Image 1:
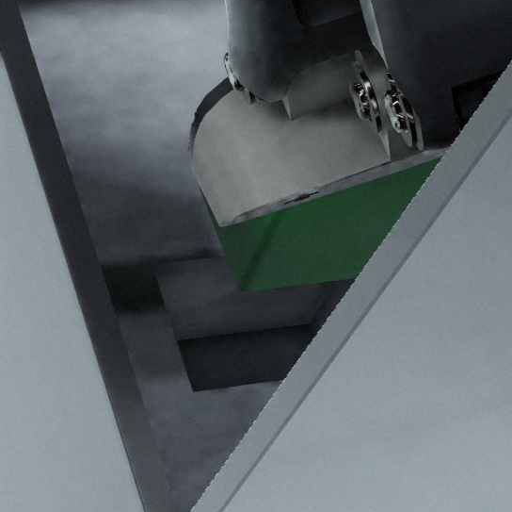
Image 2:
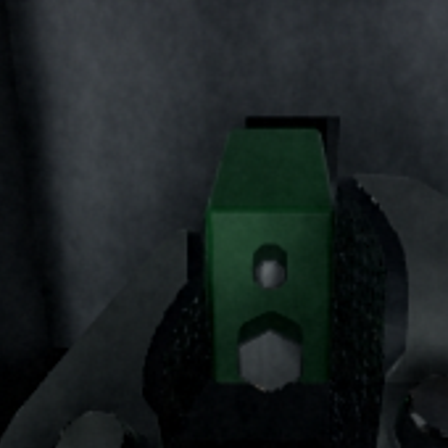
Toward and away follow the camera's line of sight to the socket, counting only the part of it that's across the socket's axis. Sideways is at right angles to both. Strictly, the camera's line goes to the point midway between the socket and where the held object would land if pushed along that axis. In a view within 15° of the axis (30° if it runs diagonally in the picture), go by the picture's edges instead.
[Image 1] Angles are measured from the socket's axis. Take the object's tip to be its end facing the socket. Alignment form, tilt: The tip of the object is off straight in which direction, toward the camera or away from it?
The tip is off straight by 3° toward the camera.
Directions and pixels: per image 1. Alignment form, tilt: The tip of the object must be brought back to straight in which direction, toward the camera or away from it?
The tip must be brought back 3° away from the camera.
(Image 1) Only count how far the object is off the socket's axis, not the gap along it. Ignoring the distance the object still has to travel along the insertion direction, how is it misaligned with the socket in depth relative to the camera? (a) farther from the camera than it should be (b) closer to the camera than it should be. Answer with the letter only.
a
